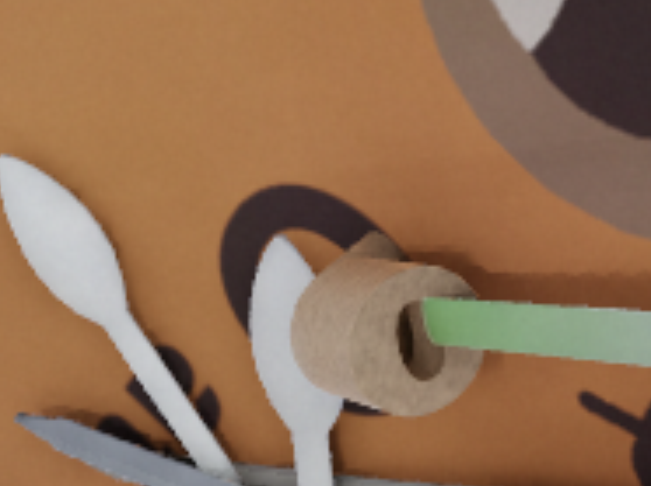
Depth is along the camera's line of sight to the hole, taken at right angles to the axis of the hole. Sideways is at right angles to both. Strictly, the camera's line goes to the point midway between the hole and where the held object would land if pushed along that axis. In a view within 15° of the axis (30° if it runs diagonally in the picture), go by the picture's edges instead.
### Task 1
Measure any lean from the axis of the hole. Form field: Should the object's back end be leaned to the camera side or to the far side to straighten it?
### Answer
The back end should be leaned 10° to the camera side.
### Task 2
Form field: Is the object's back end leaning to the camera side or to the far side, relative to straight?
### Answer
The back end leans 10° to the far side.
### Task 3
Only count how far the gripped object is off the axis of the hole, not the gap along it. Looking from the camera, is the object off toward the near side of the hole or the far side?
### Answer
Near side
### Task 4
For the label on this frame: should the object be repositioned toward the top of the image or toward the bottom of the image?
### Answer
Bottom
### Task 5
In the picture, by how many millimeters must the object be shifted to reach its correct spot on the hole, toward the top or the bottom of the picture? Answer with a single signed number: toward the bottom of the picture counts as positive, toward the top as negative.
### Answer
+3.6 mm
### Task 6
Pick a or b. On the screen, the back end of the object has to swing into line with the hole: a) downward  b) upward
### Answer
a
